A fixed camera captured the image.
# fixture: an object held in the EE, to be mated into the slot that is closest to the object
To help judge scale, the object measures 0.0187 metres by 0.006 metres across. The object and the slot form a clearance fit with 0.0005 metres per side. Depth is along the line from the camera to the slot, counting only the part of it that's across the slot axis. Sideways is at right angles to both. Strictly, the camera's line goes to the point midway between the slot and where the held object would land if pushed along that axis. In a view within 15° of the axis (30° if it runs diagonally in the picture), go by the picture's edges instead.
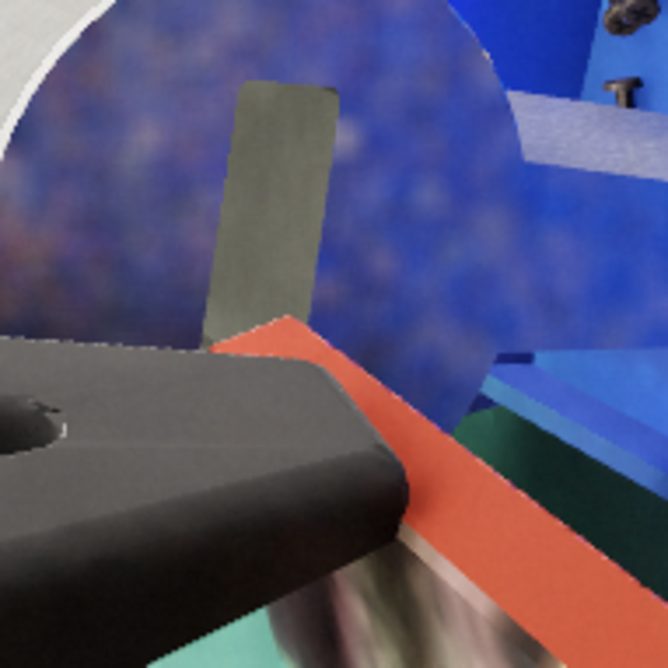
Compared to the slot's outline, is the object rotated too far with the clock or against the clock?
against

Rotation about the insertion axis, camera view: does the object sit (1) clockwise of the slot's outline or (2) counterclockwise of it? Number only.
2

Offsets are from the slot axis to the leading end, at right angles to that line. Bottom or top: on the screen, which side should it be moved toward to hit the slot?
top

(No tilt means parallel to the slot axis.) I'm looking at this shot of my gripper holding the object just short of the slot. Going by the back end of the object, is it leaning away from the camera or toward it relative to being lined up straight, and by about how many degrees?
Toward the camera, 4°
